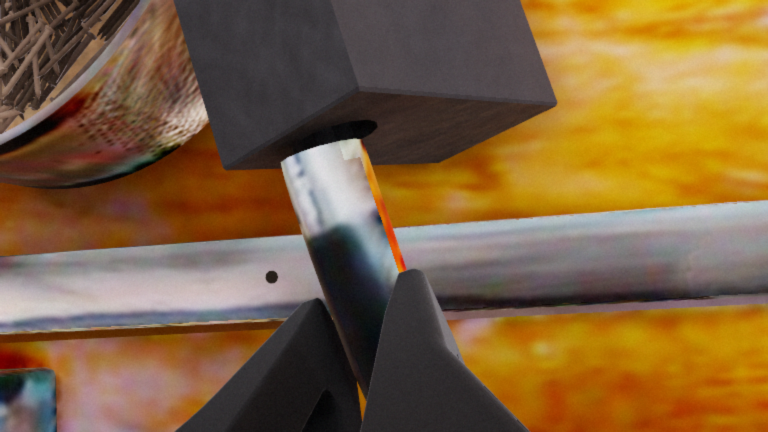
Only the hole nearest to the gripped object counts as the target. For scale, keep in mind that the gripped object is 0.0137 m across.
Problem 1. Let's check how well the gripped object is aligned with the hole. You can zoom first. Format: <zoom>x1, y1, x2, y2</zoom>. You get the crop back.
<zoom>150, 70, 440, 360</zoom>
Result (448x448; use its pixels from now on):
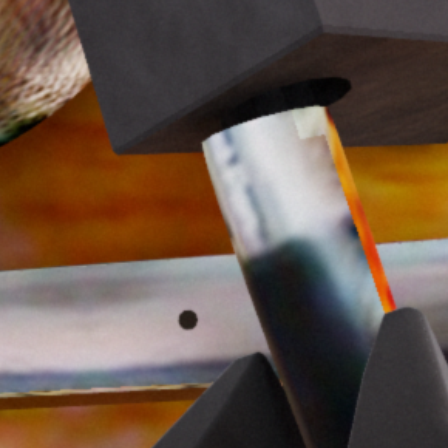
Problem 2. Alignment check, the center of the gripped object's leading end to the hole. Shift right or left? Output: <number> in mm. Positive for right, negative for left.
2.7
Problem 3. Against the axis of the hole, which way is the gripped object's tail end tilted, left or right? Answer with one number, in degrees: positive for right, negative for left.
0.5
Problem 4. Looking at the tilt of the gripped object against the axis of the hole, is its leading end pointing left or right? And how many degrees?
0.5° left
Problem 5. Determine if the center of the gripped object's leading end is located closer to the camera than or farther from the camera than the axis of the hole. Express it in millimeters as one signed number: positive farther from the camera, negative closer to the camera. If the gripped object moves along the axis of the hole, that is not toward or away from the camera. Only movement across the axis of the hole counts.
-3.7
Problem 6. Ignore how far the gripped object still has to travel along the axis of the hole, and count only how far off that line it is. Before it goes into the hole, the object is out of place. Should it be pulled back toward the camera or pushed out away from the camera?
Pushed out
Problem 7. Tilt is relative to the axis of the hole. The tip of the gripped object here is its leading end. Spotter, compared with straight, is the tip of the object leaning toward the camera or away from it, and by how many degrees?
Toward the camera, 5.4°
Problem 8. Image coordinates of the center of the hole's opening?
[286, 105]
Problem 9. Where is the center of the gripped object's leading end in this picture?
[264, 124]
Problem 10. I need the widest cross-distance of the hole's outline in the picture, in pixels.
138
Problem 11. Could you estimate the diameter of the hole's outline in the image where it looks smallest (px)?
36
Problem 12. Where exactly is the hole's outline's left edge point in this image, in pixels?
[218, 126]
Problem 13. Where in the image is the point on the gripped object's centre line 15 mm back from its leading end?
[311, 267]
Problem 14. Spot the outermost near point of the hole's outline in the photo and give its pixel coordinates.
[280, 86]
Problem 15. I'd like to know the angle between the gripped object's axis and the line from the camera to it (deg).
81.0
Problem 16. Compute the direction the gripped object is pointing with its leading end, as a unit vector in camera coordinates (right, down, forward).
[-0.31, -0.95, 0.06]
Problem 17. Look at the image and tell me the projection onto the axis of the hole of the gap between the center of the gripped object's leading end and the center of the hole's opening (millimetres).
2.2
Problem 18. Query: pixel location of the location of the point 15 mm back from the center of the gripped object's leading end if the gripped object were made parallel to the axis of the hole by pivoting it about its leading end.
[309, 266]
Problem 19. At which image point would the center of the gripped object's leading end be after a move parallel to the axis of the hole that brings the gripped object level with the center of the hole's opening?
[258, 103]
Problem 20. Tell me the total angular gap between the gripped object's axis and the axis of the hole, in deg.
5.5
